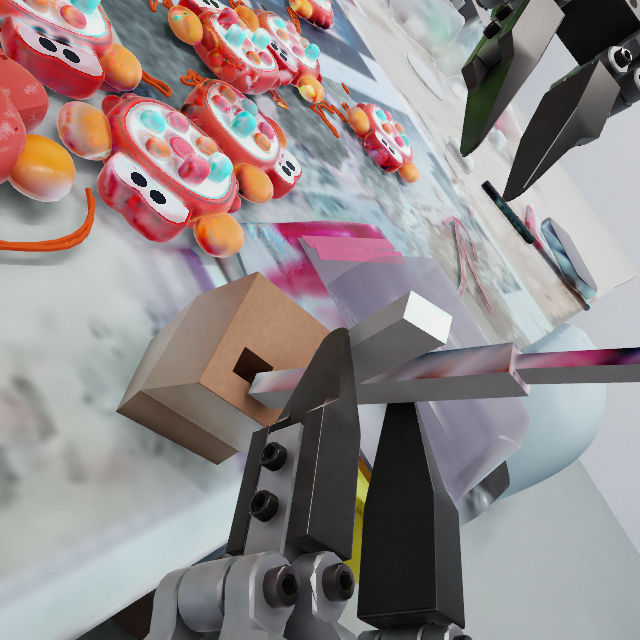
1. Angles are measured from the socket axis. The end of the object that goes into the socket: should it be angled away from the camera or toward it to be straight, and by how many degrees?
Away from the camera, 8°
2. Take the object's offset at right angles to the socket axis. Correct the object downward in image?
No
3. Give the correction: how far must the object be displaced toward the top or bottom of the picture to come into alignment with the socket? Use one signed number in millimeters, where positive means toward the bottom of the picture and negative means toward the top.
-8.0 mm
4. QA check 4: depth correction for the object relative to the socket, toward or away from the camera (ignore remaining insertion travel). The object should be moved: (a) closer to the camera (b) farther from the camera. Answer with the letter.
a
